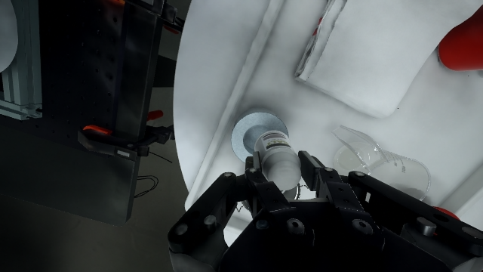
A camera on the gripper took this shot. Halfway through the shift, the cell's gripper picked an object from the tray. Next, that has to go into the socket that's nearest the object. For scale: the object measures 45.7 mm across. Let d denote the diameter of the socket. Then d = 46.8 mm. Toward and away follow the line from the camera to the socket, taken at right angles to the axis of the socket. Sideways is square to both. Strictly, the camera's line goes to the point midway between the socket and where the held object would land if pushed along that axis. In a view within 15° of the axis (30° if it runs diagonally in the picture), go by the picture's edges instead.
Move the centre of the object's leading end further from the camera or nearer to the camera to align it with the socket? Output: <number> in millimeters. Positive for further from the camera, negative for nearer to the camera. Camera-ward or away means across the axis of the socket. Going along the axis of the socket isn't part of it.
-5.2
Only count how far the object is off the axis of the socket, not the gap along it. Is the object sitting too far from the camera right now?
Yes
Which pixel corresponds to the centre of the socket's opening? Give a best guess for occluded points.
(259, 140)
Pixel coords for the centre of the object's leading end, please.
(272, 147)
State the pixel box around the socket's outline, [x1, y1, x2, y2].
[243, 124, 276, 156]
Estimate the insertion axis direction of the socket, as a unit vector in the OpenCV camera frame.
[0.03, -0.29, 0.96]
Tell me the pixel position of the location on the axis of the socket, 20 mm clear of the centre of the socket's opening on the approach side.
(260, 145)
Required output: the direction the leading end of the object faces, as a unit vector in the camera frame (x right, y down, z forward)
[0.03, -0.30, 0.95]
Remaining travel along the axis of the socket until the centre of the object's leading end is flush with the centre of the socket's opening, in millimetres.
Hard to tell from this far: roughly 9 to 32 mm. A closer look would help.
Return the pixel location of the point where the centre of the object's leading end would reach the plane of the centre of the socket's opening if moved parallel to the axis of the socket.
(269, 141)
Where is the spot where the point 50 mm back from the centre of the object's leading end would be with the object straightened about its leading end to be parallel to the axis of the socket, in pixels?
(280, 166)
